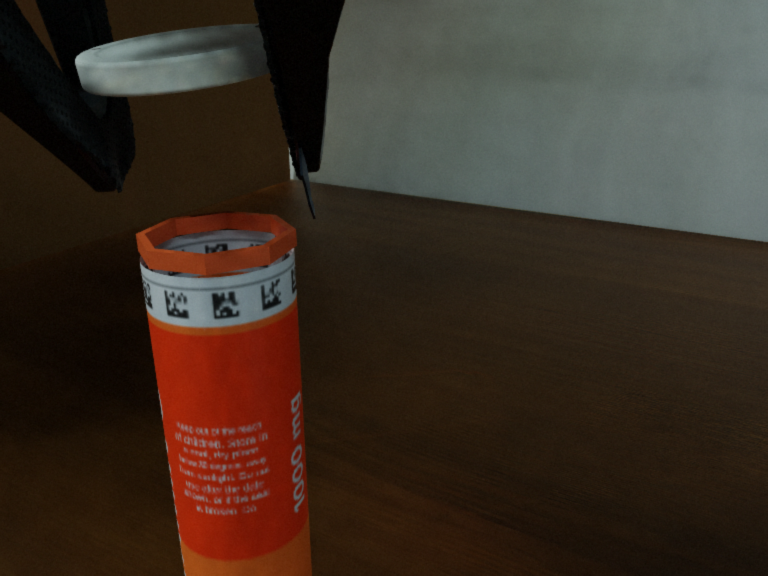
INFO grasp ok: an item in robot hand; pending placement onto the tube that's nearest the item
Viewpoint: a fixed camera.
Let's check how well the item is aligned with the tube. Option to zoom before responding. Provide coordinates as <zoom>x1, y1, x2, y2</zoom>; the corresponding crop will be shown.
<zoom>0, 0, 400, 400</zoom>
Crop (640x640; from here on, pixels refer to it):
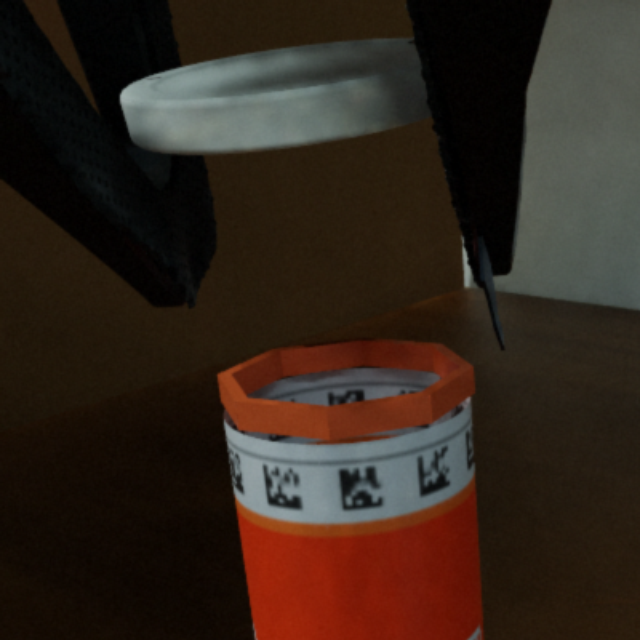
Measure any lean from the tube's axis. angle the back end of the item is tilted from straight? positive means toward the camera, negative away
+5°
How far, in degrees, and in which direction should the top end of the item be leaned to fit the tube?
6° to the right
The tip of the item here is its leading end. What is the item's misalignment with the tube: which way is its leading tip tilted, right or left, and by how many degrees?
Right, 6 degrees
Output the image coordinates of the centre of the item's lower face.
(303, 115)
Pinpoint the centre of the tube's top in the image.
(346, 370)
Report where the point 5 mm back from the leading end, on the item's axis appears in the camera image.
(293, 65)
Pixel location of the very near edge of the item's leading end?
(307, 146)
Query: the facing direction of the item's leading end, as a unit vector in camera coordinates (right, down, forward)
[0.10, 0.88, 0.46]
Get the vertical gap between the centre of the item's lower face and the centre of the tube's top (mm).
28.0 mm
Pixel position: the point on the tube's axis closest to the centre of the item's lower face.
(321, 114)
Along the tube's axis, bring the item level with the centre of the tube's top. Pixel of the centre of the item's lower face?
(330, 374)
